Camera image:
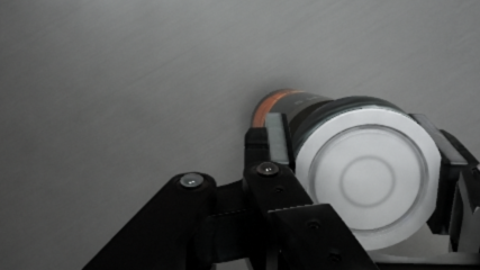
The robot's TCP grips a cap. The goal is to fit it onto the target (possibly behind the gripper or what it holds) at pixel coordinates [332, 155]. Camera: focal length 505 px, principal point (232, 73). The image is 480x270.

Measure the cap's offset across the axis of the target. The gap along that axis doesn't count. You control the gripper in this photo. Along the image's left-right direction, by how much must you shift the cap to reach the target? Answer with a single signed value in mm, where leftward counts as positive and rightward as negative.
-4 mm
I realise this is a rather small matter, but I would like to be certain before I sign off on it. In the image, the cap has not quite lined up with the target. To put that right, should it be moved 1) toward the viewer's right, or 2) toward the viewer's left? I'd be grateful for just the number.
1
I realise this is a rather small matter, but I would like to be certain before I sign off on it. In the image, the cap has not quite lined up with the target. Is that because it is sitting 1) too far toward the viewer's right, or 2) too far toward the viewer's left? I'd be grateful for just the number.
2
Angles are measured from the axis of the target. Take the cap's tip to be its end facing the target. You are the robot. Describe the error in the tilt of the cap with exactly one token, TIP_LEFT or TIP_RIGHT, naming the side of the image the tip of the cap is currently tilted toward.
TIP_RIGHT
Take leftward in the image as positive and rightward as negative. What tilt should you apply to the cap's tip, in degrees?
5°
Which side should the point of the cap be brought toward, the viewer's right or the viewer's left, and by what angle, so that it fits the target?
The viewer's left, 5°
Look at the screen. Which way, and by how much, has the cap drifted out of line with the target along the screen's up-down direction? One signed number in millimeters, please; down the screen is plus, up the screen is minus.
-5 mm
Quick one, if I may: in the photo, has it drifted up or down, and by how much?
Up, 5 mm
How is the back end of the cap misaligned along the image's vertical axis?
Tilted down
